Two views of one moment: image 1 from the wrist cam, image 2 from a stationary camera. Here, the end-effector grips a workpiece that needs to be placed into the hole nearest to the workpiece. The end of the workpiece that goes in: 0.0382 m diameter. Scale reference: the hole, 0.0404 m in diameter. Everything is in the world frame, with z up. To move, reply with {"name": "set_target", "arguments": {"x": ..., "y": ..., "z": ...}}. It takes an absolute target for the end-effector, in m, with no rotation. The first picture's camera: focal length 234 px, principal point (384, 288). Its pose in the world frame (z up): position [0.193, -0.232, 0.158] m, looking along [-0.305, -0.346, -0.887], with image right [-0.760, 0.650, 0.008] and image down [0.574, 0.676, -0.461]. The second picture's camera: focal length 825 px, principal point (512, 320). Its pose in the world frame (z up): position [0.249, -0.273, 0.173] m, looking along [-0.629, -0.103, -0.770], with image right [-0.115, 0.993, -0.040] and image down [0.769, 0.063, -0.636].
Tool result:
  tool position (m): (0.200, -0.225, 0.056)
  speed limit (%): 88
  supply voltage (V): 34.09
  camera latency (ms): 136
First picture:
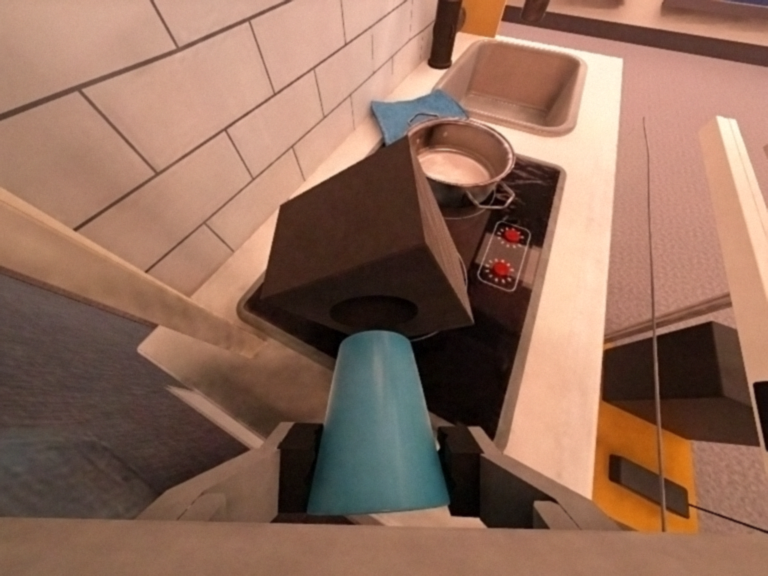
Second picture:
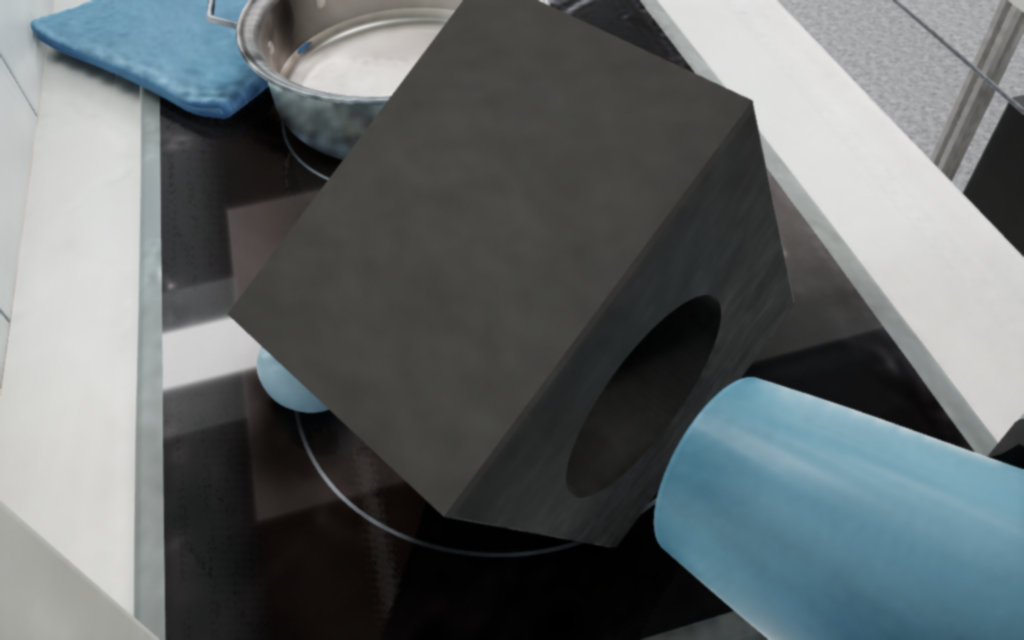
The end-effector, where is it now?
(0.200, -0.225, 0.056)
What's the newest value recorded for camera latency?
136 ms
